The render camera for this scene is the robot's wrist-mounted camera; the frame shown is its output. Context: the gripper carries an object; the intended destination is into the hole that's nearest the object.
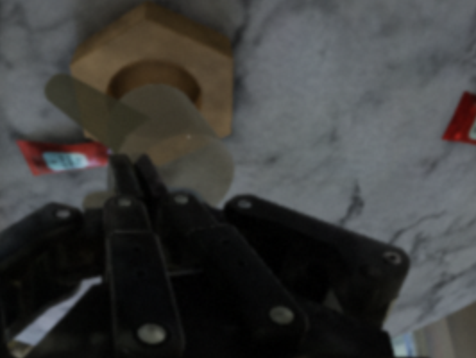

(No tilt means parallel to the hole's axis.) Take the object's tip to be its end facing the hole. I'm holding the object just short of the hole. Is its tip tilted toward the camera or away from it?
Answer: Away from the camera.
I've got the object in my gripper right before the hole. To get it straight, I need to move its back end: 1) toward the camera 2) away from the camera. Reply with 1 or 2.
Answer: 2
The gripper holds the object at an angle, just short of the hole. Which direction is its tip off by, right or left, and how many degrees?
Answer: Left, 18 degrees
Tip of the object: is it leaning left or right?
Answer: Left.
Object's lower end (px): (150,123)
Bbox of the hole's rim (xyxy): [105, 58, 202, 138]
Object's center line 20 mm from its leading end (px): (161,146)
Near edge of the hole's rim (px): (157,59)
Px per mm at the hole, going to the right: 1.9
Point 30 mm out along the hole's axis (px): (149,139)
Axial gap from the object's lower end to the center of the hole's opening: 18.3 mm
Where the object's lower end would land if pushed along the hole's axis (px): (152,101)
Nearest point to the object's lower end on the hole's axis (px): (151,123)
